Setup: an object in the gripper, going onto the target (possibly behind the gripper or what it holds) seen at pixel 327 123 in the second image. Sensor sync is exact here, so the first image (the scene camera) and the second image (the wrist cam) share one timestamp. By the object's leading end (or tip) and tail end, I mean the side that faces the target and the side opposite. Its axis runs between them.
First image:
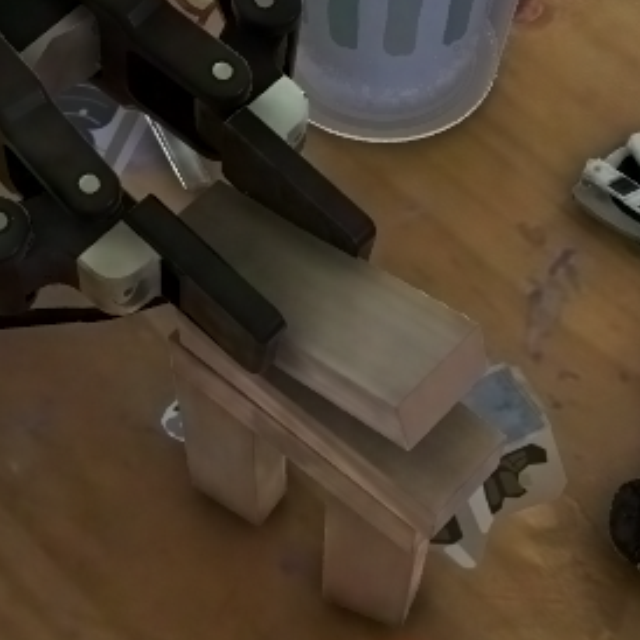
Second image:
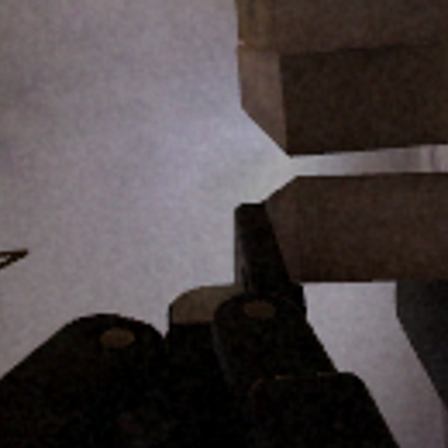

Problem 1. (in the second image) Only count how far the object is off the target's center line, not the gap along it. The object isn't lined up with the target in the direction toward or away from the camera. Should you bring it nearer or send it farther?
Farther

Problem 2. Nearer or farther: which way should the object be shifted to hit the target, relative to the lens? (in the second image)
Farther

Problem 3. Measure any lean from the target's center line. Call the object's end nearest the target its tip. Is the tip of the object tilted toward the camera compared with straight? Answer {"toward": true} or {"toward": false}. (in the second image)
{"toward": false}

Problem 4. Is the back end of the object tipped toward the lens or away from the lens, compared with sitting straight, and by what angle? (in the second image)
Toward the lens, 15.7°

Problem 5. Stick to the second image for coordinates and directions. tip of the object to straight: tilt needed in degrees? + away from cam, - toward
-15.7°
